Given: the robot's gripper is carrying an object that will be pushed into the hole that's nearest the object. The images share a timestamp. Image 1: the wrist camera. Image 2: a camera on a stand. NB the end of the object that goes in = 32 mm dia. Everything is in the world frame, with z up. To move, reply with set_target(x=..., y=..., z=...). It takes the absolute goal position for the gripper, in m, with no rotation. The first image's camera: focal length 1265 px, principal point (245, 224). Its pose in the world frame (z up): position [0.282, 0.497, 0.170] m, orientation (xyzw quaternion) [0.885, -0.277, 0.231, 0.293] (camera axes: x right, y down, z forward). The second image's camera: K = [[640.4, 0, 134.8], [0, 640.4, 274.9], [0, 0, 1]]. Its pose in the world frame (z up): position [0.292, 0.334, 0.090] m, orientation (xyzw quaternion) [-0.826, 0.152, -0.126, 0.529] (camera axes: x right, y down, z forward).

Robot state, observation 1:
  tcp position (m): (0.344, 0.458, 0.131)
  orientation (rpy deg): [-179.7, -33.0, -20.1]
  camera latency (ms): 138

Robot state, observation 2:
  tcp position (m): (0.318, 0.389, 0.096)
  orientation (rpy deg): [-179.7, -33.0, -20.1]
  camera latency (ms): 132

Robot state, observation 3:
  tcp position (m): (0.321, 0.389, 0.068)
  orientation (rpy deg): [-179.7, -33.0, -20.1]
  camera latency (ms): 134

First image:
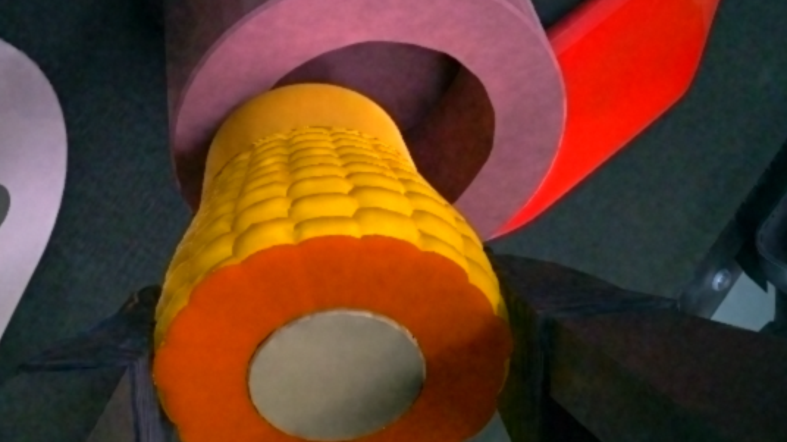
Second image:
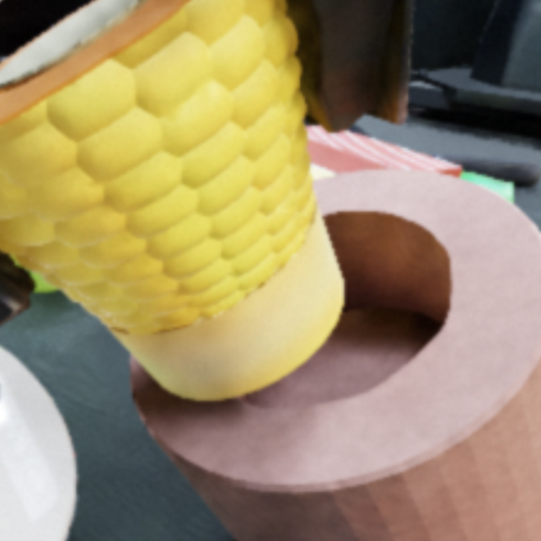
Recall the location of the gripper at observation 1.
(0.344, 0.458, 0.131)
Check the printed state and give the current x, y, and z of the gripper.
(0.321, 0.389, 0.068)
